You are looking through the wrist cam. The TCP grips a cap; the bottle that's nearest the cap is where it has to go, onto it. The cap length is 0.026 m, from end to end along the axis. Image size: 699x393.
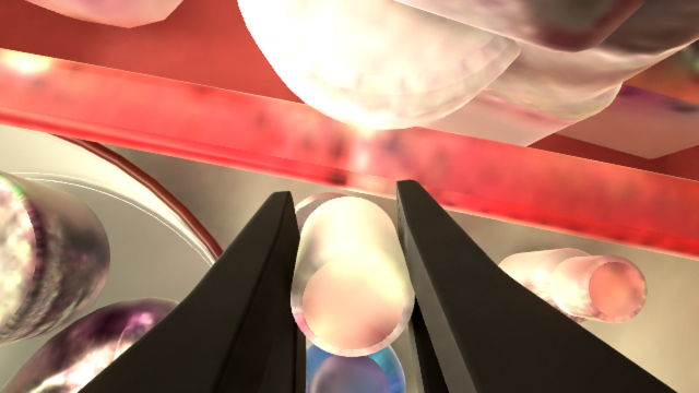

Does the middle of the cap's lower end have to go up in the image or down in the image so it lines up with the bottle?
Up
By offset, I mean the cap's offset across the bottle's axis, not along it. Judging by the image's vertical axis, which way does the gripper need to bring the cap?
Up
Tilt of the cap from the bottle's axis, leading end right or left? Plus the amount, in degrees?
Left, 2 degrees
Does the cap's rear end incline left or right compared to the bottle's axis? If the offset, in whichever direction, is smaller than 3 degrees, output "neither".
neither
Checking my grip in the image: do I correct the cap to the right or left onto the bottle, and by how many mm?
Left, 4.5 mm
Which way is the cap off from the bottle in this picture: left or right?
right
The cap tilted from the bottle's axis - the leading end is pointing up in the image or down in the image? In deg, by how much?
Up, 21 degrees
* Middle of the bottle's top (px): [324, 231]
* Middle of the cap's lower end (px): [348, 241]
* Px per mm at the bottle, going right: 5.4
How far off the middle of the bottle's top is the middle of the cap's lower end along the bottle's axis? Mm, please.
Unclear when looking along the axis: probably 0 to 11 mm. A side view would help.
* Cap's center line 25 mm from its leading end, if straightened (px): [347, 232]
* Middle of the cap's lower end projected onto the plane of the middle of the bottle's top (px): [348, 242]
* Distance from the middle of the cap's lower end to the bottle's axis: 4.9 mm
